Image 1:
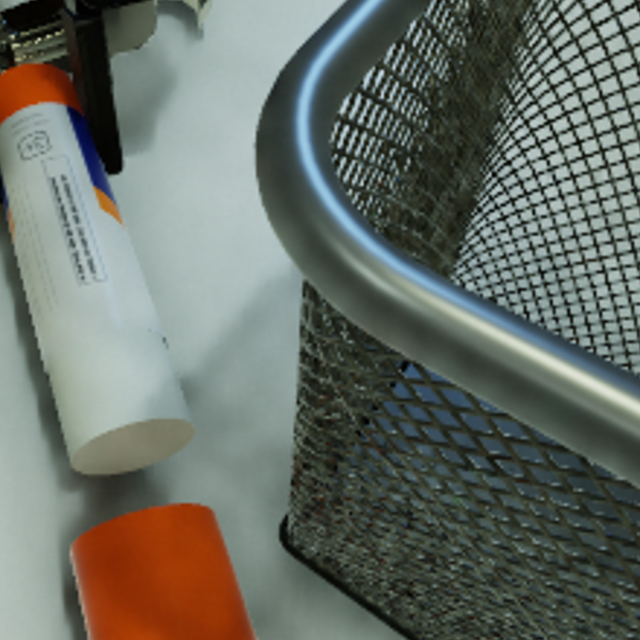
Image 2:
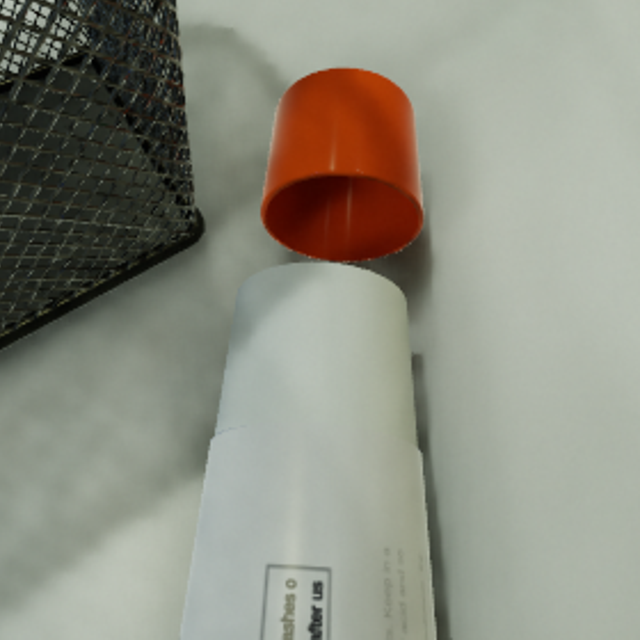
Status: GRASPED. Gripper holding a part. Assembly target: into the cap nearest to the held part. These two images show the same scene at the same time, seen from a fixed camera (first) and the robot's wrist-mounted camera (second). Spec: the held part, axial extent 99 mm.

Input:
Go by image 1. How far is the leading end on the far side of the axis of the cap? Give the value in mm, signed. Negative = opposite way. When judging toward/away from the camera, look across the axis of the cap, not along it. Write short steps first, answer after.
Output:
Image 1: leading end at (133, 448), cap at (142, 532)
Image 2: leading end at (320, 305), cap at (341, 222)
Let g be the gap along the axis, d the offset away from image 1's camera, and s the offset to the right in image 1
s ≈ 2.7 mm
In image 1 it looks 15.4 mm out along the axis: 0.96 g - 0.27 d = 15.4
In image 2 it looks 12.1 mm out along the axis: 0.84 g + 0.54 d - 0.04 s = 12.1
Solving: g = 15.6 mm, d = -1.6 mm
So: -1.6

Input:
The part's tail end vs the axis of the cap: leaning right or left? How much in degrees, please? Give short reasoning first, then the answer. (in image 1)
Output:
Leading end at (133, 448)
50 mm back along its center line: (72, 247)
If it were straight, that would be at (76, 249)
The difference has a component of 3.2 px left
At about 4.38 px/mm, that's 3.2 / 4.38 = 0.7 mm
Its tail end leans asin(0.7 / 50) = 1° that way, so its leading end points right
So: 1° left

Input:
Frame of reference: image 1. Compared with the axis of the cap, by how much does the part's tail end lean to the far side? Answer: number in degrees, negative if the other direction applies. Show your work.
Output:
Leading end at (133, 448)
50 mm back along its center line: (72, 247)
If it were straight, that would be at (76, 249)
The difference has a component of 3.1 px to the near side
At about 2.68 px/mm, that's 3.1 / 2.68 = 1.2 mm
Its tail end leans asin(1.2 / 50) = 1° that way, so its leading end points to the far side
So: -1

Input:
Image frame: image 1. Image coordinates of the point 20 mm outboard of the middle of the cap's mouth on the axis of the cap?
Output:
(115, 434)

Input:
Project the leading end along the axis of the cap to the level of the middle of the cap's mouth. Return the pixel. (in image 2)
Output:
(325, 216)

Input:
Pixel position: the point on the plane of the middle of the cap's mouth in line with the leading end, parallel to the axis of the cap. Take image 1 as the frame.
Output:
(155, 526)

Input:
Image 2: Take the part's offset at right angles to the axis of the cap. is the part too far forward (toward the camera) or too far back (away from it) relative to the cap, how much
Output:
too far forward, 1.7 mm
